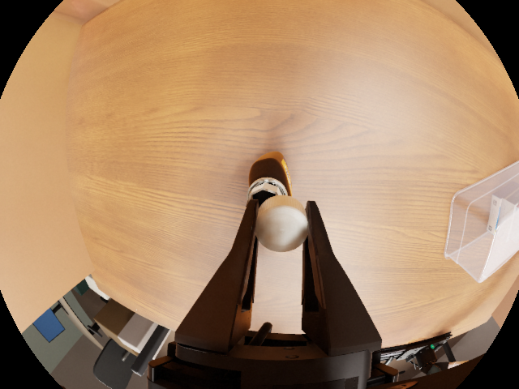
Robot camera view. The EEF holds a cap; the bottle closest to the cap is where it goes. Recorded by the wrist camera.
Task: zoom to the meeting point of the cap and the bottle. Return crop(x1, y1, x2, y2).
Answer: crop(230, 150, 350, 270)
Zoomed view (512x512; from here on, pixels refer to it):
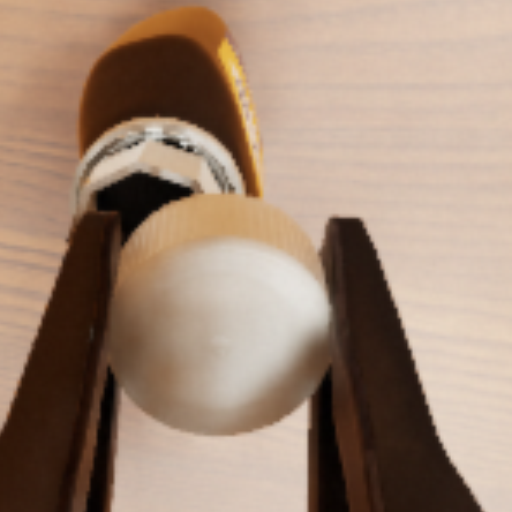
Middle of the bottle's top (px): (145, 238)
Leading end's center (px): (218, 291)
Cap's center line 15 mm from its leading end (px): (220, 343)
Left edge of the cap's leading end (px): (115, 270)
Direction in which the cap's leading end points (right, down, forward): [0.10, -0.32, 0.94]
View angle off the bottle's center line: 23°
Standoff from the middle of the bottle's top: 10 mm
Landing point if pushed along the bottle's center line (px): (222, 264)
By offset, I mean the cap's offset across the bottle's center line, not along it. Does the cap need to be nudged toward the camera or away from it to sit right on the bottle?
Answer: Toward it
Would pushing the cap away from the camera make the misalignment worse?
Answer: Yes
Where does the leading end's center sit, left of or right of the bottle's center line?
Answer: Right
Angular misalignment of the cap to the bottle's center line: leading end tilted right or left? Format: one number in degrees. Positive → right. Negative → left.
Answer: -3
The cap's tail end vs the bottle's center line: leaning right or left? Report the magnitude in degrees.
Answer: Right, 3°
